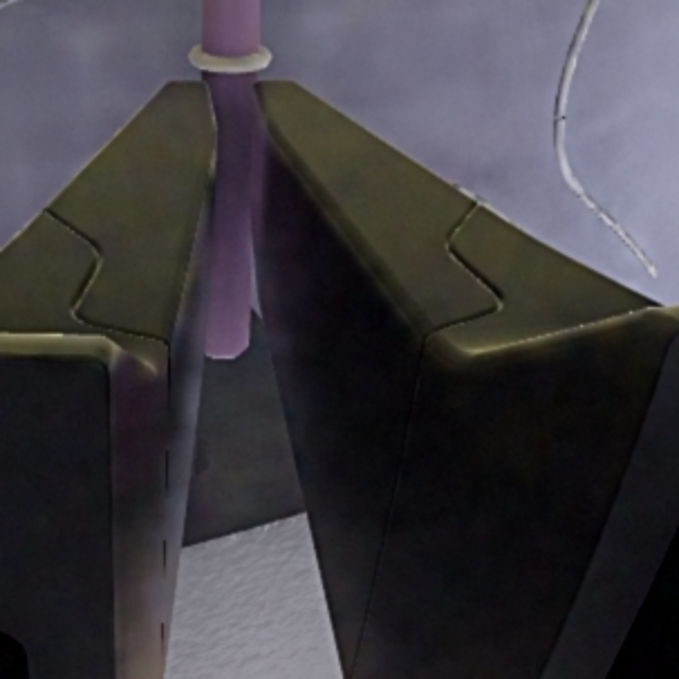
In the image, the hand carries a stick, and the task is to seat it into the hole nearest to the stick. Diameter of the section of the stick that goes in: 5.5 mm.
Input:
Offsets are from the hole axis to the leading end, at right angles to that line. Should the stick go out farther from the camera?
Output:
Yes
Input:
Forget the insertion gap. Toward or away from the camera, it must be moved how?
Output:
Away from the camera
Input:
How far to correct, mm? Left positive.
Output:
4.4 mm
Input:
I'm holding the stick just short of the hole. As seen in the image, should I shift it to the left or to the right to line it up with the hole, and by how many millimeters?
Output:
To the left, 4.4 mm
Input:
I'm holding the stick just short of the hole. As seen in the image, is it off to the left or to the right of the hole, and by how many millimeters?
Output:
To the right, 4.4 mm
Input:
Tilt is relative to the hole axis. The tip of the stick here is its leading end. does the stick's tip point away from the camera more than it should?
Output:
no
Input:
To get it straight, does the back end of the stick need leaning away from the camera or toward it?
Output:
Toward the camera
